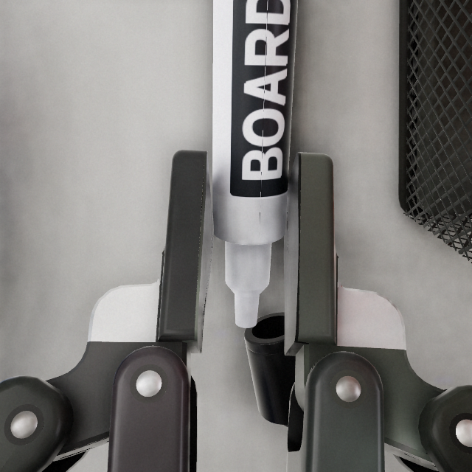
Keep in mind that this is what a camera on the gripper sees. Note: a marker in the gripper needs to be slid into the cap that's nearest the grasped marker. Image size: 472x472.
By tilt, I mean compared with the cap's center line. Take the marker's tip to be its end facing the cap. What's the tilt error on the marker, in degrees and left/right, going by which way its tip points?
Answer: 15° left
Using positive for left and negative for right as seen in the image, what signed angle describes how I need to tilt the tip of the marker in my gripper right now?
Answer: -15°
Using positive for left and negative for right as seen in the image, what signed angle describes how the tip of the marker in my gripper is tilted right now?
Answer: 15°
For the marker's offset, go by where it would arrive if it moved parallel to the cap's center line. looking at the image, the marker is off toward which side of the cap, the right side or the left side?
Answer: the left side
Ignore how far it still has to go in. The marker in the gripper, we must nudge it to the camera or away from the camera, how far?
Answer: Away from the camera, 2.1 mm.
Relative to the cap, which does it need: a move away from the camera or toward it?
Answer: away
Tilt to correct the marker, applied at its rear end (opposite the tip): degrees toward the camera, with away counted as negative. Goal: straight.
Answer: -2°
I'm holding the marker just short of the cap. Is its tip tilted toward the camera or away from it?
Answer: Away from the camera.
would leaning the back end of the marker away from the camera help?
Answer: yes
